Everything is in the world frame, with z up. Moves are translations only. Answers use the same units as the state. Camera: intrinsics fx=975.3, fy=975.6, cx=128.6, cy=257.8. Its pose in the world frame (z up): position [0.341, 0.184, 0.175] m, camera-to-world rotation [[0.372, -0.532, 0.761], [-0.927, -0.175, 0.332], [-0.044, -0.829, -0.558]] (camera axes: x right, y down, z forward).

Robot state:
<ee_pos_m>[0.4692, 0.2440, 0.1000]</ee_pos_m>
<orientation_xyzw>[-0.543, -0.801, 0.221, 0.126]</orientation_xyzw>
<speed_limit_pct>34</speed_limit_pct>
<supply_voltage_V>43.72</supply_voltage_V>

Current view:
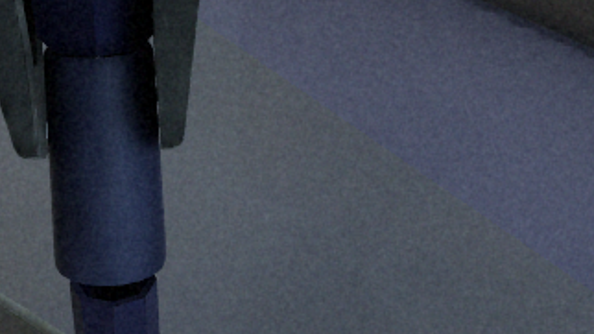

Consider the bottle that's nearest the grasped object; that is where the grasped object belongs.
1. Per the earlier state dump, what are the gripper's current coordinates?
[0.4692, 0.2440, 0.1000]
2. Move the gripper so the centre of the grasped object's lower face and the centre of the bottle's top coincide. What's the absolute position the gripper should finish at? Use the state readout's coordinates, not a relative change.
[0.4663, 0.2424, 0.0978]
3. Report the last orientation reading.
[-0.543, -0.801, 0.221, 0.126]
